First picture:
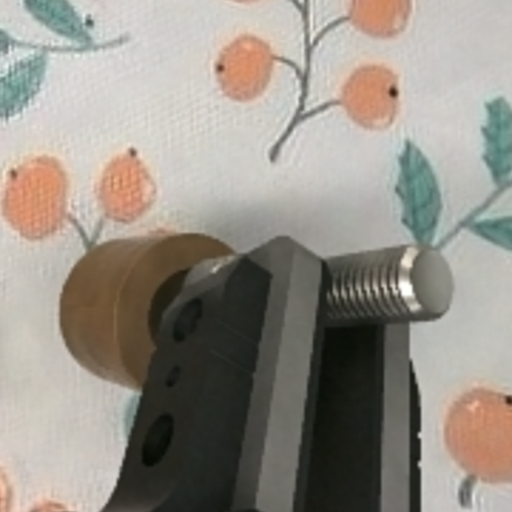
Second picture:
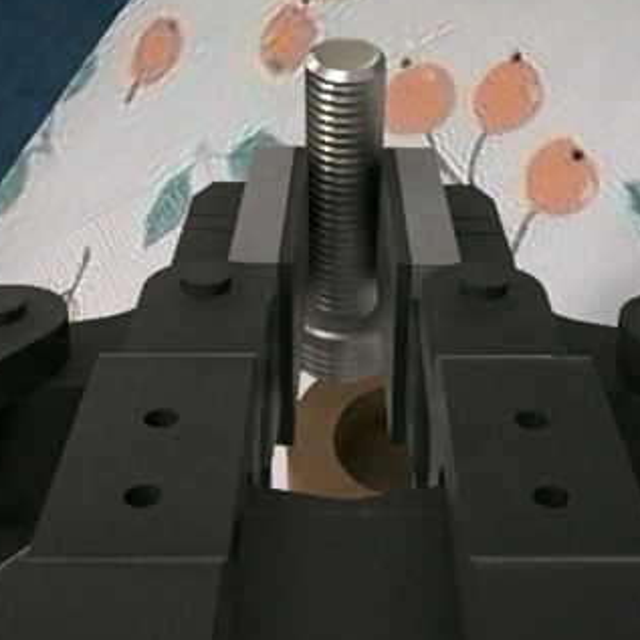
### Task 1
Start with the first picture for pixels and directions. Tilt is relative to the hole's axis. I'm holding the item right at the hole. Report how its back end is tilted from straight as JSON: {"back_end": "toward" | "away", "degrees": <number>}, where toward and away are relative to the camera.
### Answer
{"back_end": "away", "degrees": 2}

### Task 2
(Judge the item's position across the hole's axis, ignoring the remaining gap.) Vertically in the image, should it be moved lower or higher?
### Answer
Lower

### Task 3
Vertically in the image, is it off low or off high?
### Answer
High

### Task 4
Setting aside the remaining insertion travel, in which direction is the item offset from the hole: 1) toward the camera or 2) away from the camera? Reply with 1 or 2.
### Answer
1

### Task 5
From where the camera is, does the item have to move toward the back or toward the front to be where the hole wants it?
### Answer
back

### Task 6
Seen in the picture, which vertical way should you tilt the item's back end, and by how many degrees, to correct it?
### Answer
Down, 6°

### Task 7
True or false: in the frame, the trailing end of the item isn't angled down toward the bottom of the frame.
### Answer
True

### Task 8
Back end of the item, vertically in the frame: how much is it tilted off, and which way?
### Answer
6°, up
